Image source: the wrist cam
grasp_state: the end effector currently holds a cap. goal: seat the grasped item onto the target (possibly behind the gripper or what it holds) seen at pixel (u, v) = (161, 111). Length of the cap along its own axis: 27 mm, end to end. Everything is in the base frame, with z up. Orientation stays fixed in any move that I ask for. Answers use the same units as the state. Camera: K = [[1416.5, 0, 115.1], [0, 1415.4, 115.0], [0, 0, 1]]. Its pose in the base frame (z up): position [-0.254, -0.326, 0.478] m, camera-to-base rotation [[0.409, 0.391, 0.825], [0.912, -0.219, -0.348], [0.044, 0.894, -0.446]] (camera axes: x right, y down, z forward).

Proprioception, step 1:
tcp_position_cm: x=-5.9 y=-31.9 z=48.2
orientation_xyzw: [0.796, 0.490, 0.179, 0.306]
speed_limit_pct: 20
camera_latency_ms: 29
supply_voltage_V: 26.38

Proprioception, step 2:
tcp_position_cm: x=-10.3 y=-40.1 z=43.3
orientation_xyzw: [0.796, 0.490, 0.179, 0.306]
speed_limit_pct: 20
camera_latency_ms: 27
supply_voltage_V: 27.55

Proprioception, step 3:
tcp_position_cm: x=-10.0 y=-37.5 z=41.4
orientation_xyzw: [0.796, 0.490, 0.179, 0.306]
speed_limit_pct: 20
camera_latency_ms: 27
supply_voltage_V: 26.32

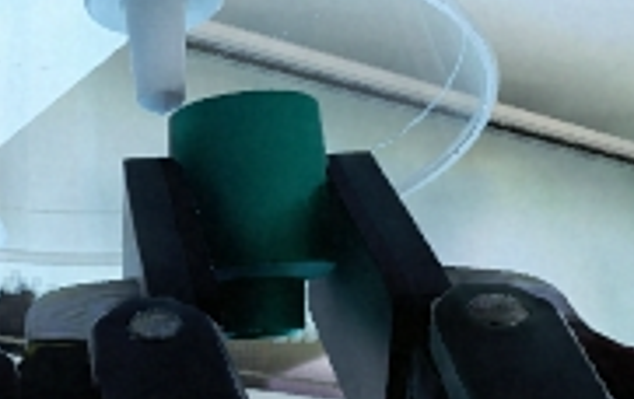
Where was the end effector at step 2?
x=-10.3 y=-40.1 z=43.3

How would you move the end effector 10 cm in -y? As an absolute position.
x=-10.0 y=-47.5 z=41.4

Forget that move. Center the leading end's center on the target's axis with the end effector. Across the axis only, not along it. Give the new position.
x=-10.1 y=-38.5 z=41.4

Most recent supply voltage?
26.32 V
